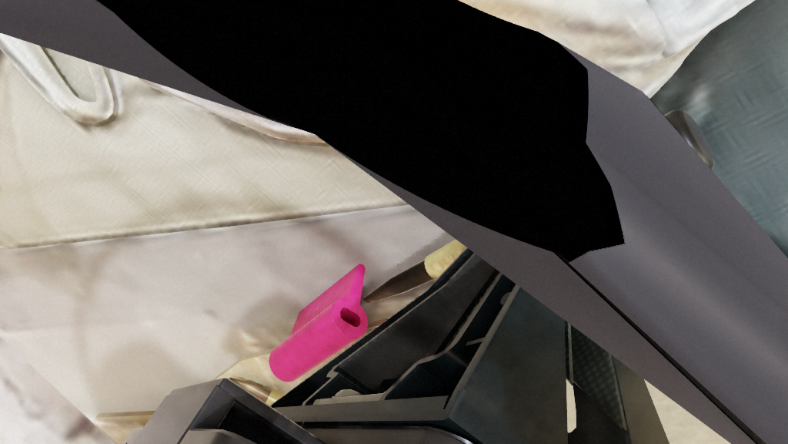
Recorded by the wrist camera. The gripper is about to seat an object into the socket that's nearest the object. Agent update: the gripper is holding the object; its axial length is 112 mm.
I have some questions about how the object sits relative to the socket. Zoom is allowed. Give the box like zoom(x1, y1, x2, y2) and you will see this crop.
zoom(310, 240, 420, 350)
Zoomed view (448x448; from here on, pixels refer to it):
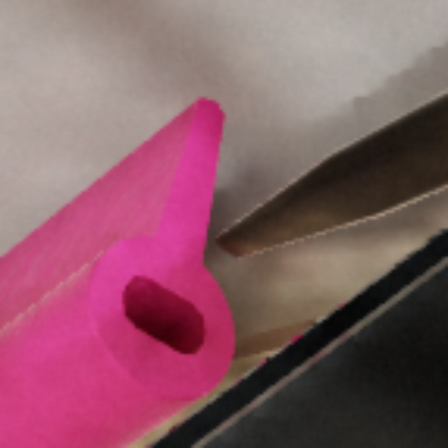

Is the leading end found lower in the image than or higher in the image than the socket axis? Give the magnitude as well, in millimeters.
1.6 mm higher

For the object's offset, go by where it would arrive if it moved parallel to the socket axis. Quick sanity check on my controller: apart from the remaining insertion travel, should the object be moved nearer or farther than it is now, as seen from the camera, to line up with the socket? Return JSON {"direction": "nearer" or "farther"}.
{"direction": "nearer"}

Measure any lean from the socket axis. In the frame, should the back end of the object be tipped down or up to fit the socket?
up

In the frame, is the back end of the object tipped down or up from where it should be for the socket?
down
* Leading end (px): (228, 246)
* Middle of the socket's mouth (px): (164, 315)
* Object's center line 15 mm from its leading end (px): (348, 187)
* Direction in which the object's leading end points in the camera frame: [-0.67, 0.41, 0.62]
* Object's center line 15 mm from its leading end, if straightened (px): (338, 167)
